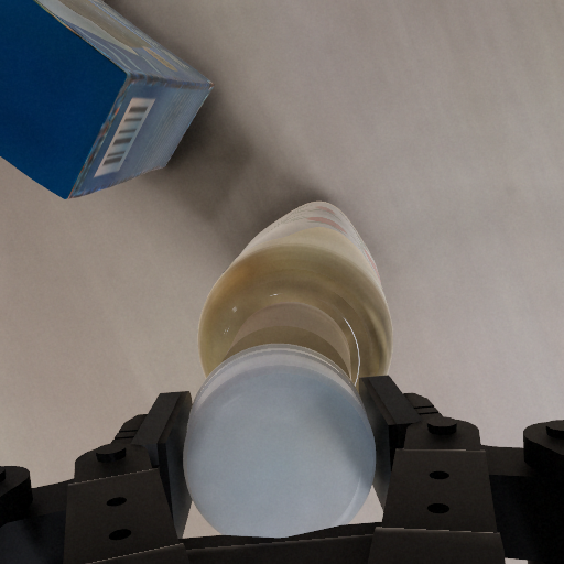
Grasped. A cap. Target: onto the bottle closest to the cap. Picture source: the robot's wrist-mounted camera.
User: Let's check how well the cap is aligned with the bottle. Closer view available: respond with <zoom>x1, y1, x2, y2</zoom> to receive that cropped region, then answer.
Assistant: <zoom>140, 274, 430, 564</zoom>
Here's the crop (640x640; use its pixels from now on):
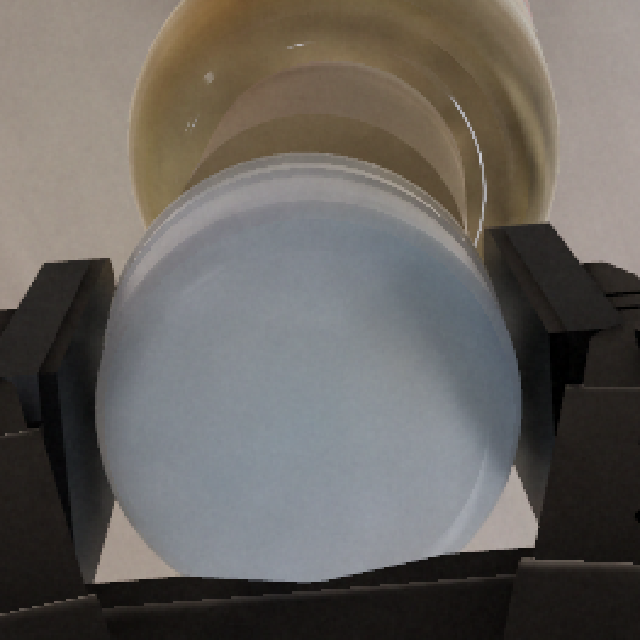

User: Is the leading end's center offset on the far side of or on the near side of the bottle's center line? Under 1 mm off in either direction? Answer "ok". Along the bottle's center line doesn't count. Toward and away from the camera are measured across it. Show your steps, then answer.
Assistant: Leading end at [304, 344], bottle at [317, 259]
Gap along the axis ≈ 18.5 mm
Pushed straight on, it lands at [318, 277]
Its miss has a component of 17.6 px to the far side
Scale that way ≈ 8.04 px/mm
Offset = 17.6 / 8.04 = 2.2 mm
=> far side

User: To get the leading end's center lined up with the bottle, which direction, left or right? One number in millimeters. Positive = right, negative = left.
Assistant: -0.6

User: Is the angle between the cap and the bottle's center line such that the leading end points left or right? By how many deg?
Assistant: 5° left

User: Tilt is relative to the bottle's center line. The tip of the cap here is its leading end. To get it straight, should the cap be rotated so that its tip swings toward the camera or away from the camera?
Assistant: Toward the camera

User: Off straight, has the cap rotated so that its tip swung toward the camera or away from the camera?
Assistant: Away from the camera

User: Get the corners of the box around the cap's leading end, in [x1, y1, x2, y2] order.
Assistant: [107, 151, 499, 530]

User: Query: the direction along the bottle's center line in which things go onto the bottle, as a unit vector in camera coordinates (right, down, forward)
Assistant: [0.08, -0.21, 0.97]

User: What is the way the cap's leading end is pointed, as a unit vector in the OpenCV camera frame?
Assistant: [-0.03, -0.12, 0.99]

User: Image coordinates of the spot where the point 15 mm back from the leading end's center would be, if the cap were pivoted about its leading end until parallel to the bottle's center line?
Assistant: [290, 411]

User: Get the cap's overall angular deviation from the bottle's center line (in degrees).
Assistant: 8
